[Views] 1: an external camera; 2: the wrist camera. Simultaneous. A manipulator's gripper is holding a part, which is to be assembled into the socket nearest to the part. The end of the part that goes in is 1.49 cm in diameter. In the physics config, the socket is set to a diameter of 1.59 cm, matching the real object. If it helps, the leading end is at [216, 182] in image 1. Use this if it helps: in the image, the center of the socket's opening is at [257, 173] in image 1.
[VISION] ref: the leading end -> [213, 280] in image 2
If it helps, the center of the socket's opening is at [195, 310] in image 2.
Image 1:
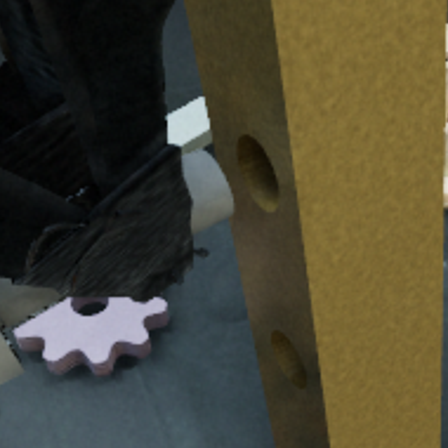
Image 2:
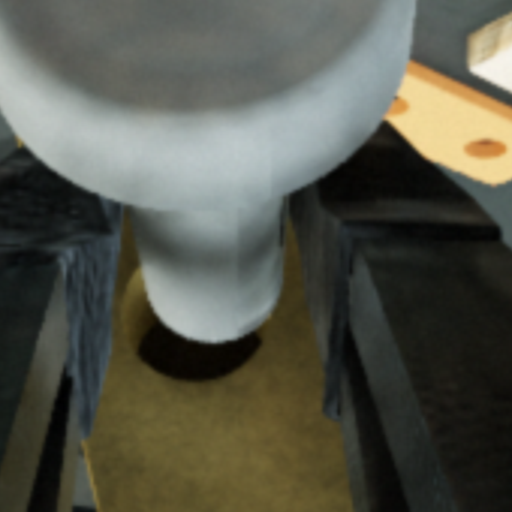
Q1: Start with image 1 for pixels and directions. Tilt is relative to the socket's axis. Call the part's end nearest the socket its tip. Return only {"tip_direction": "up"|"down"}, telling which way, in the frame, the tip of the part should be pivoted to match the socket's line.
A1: {"tip_direction": "down"}
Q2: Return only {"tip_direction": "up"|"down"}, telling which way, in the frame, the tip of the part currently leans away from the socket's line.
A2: {"tip_direction": "up"}
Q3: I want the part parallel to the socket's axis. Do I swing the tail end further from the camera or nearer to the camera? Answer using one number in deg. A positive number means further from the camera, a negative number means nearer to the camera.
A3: -2
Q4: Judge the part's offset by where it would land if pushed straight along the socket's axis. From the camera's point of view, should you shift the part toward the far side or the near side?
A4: The near side
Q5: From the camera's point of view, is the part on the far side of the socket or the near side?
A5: The far side
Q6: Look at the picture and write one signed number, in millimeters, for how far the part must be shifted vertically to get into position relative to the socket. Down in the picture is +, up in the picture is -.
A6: +1.1 mm
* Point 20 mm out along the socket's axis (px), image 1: [164, 208]
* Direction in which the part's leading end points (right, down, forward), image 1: [0.79, -0.46, 0.40]
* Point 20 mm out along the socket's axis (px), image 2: [188, 239]
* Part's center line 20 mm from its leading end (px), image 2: [207, 187]
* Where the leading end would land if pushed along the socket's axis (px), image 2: [215, 307]
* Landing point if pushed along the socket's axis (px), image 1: [251, 169]
